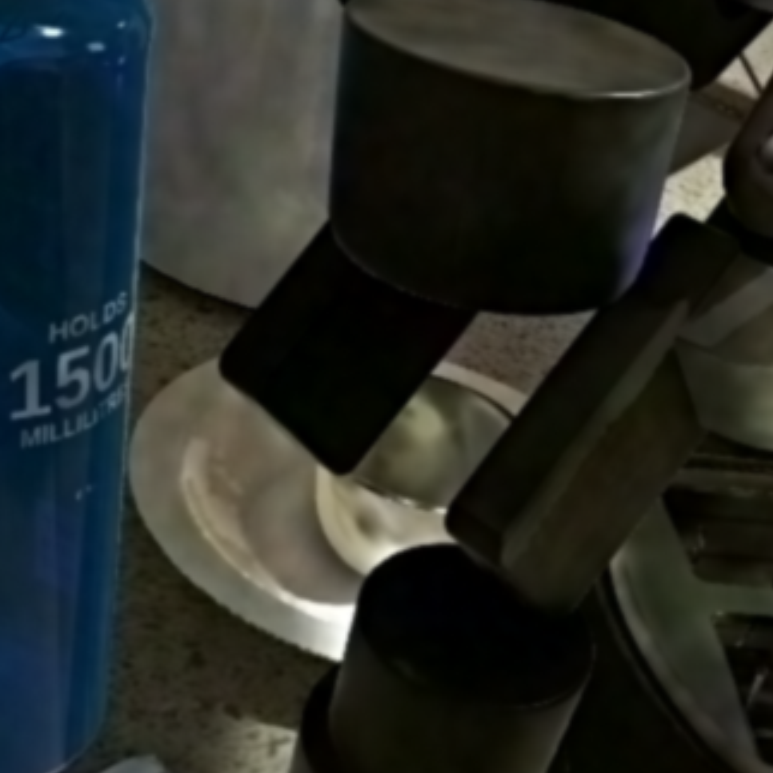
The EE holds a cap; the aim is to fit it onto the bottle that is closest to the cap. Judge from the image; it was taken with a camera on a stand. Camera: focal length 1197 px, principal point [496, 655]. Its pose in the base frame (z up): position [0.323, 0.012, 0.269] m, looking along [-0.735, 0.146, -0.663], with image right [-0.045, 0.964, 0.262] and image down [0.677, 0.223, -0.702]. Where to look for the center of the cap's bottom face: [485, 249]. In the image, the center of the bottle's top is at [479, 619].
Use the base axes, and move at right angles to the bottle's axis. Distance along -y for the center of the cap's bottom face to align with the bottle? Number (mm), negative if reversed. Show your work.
Move right ≈ 10.1 mm, along [0.11, 0.99, 0.00]
Move farther from the camera ≈ -18.7 mm, along [-0.99, 0.11, 0.00]
y: 10.1 × 0.99 + -18.7 × 0.11 = 7.9 mm
So: -7.9

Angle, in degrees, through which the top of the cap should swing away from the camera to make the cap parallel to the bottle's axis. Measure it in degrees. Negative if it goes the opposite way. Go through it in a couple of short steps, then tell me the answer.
If it were straight, the cap would be seen about 66° from end-on
It's seen about 69° from end-on
Its top leans 69 - 66 = 3° farther from the camera, so its lower end points closer to the camera
So: -3

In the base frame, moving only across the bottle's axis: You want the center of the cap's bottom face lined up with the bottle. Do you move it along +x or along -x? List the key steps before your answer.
Move right ≈ 10.1 mm, along [0.11, 0.99, 0.00]
Move farther from the camera ≈ -18.7 mm, along [-0.99, 0.11, 0.00]
x: 10.1 × 0.11 + -18.7 × -0.99 = 19.6 mm
So: +x

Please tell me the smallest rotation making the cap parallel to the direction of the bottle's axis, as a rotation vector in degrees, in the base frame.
[-6, 3, 0]

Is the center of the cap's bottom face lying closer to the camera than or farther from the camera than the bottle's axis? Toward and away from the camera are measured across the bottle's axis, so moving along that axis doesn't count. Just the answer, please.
farther

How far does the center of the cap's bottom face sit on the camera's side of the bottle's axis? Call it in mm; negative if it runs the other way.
-18.7

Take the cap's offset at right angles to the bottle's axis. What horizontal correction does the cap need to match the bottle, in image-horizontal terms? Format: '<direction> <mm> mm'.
right 10.1 mm

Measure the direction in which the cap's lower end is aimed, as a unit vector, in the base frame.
[0.05, 0.11, -0.99]

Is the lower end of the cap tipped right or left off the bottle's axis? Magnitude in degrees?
6 degrees right

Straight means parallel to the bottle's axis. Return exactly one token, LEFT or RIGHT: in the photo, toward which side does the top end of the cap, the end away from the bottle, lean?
LEFT

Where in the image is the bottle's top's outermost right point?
[597, 656]

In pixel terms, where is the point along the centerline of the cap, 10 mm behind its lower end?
[502, 141]

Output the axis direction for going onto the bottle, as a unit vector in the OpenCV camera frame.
[-0.26, 0.70, 0.66]

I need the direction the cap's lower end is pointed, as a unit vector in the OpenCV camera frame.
[-0.16, 0.75, 0.64]

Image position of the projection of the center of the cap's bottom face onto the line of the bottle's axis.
[565, 375]

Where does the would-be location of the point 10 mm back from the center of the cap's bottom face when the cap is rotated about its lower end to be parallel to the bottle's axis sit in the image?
[514, 146]

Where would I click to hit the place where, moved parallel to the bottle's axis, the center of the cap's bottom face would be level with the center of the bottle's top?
[419, 487]

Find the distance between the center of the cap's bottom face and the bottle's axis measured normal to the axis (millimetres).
21.2
